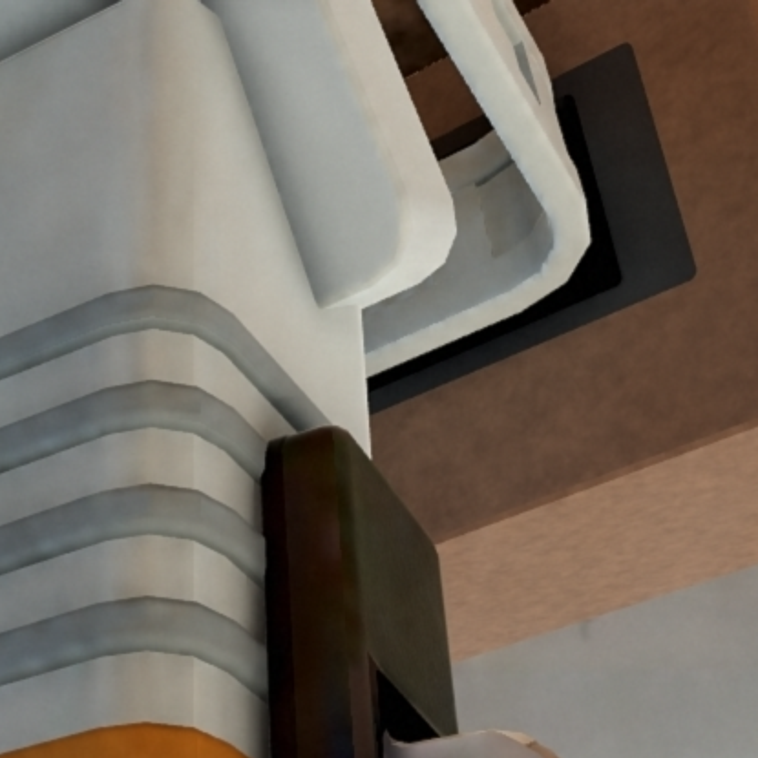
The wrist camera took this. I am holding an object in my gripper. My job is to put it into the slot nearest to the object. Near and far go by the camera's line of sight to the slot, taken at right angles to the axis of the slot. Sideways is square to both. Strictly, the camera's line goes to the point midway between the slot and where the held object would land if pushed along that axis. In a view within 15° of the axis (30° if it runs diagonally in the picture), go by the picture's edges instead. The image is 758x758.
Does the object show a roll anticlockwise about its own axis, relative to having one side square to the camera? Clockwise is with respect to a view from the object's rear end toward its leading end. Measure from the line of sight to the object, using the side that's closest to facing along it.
no

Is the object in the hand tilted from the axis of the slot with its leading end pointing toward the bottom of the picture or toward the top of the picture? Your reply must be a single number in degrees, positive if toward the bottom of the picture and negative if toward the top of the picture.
10.9

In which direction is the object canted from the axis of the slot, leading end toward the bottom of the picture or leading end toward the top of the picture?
down

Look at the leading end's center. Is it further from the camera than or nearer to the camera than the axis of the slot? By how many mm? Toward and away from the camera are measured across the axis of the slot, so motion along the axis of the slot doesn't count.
nearer, 4.5 mm

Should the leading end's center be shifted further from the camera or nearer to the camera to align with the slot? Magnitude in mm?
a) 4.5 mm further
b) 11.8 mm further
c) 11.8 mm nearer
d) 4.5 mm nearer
a

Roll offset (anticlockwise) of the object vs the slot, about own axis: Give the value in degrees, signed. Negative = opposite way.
3.8

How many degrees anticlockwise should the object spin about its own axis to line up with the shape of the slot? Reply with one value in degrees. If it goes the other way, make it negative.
-3.8
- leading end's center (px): (329, 314)
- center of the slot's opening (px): (332, 308)
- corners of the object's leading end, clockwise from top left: (132, 330), (524, 144), (566, 295), (142, 477)
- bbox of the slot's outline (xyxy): [100, 91, 623, 499]
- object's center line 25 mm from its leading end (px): (236, 201)
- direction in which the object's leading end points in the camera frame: [0.53, 0.46, 0.71]
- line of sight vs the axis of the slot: 39.3 degrees
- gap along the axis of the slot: 5.2 mm
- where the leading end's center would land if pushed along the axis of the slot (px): (349, 328)
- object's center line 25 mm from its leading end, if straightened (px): (223, 240)
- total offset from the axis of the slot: 4.6 mm
